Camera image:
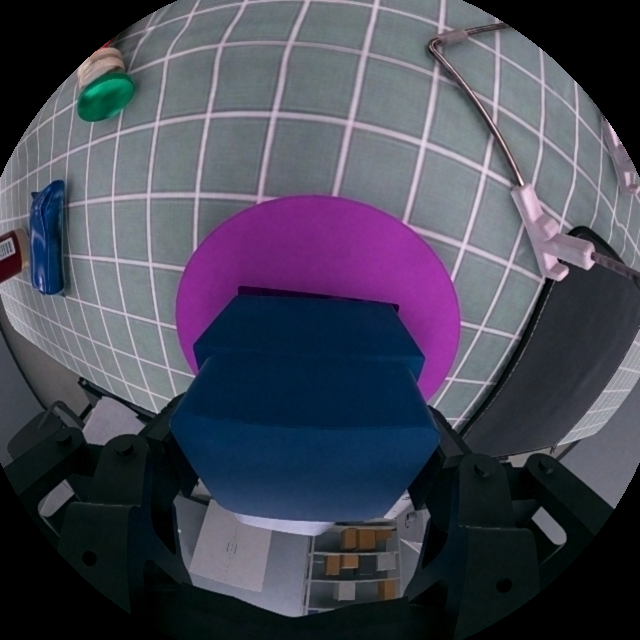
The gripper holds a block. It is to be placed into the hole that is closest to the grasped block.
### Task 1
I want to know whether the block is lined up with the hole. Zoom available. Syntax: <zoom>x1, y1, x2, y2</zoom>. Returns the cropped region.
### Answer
<zoom>190, 230, 520, 560</zoom>
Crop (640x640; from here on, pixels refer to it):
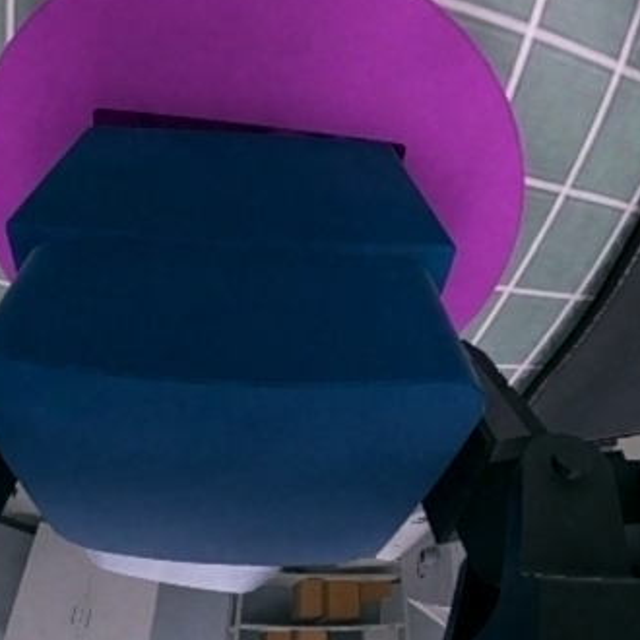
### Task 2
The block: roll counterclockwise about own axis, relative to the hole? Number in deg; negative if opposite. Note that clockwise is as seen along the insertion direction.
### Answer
2
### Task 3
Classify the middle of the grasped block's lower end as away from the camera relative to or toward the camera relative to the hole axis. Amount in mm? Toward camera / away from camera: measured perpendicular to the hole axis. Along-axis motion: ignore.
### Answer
Toward, 1 mm
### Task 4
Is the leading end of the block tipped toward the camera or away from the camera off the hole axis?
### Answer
Away
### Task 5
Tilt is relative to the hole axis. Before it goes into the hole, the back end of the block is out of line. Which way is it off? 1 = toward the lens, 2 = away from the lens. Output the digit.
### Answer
1
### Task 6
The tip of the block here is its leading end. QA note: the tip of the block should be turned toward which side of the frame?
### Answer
Right
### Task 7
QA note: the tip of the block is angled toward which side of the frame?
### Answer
Left
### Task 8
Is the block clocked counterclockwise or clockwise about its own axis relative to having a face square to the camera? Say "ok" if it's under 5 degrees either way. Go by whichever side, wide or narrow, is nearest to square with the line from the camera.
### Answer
ok
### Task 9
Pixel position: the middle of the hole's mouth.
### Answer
(235, 252)
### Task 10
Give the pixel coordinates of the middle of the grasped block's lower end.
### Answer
(231, 261)
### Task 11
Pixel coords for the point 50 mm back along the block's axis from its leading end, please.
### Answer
(220, 453)
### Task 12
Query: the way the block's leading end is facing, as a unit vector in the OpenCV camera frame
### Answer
[0.00, -0.43, 0.90]
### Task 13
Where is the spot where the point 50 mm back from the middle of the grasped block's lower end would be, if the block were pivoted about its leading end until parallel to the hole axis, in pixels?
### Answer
(199, 460)
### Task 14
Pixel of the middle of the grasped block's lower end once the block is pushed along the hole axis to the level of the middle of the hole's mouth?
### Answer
(233, 249)
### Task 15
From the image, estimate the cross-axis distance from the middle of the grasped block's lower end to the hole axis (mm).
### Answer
1 mm
